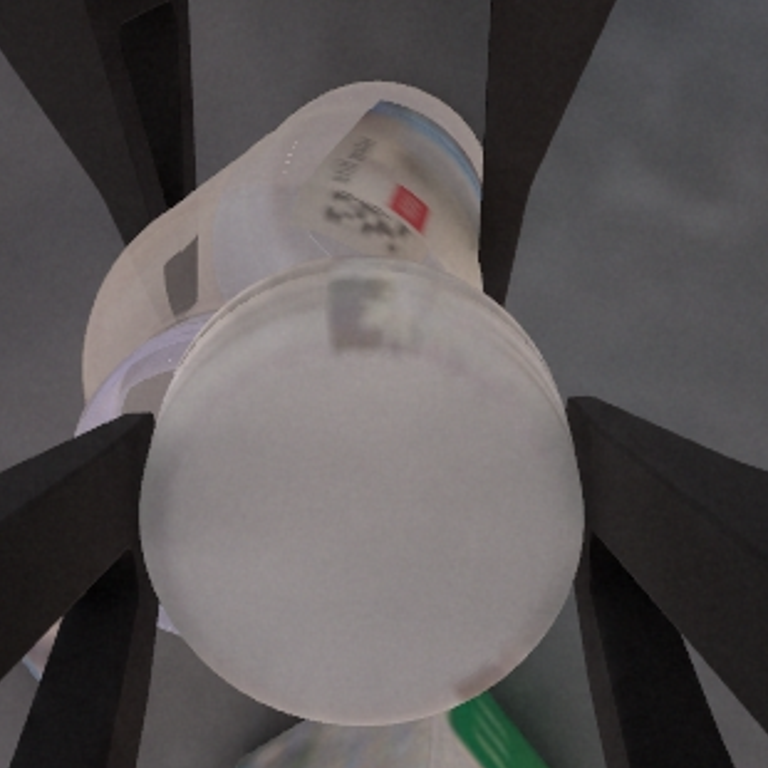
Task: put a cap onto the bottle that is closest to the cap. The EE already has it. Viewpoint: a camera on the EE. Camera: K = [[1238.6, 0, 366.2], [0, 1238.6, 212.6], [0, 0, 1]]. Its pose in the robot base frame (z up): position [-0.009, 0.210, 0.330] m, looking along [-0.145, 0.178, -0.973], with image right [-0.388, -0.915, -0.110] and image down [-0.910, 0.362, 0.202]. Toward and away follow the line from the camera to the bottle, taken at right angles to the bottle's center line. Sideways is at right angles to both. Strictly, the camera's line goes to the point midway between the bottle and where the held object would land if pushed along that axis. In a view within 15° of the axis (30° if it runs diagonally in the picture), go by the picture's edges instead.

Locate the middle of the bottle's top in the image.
(212, 503)
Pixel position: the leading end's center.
(363, 447)
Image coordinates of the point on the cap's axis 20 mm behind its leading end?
(360, 534)
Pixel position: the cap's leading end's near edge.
(441, 266)
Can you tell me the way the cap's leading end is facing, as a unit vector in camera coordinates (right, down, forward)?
[0.01, -0.20, 0.98]
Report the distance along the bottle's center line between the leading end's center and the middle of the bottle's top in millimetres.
6.2 mm
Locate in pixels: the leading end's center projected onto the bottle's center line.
(199, 528)
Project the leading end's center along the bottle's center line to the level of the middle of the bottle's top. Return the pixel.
(369, 425)
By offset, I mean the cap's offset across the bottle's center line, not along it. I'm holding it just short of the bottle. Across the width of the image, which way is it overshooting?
To the right.
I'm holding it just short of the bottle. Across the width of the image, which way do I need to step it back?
To the left.
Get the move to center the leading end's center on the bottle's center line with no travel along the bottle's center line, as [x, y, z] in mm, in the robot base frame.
[-2.3, 20.2, 0.0]
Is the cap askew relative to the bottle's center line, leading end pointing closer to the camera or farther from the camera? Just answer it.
farther
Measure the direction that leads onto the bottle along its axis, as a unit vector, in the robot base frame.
[0.00, 0.00, -1.00]
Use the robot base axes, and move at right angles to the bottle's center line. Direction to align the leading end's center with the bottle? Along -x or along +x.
-x
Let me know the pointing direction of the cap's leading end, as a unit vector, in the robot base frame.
[0.03, 0.10, -0.99]
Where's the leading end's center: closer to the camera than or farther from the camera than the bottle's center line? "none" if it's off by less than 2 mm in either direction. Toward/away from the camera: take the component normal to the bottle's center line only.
closer
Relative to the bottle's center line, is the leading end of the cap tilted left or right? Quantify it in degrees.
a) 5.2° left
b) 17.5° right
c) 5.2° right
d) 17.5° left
a
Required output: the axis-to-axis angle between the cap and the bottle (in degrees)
5.9°
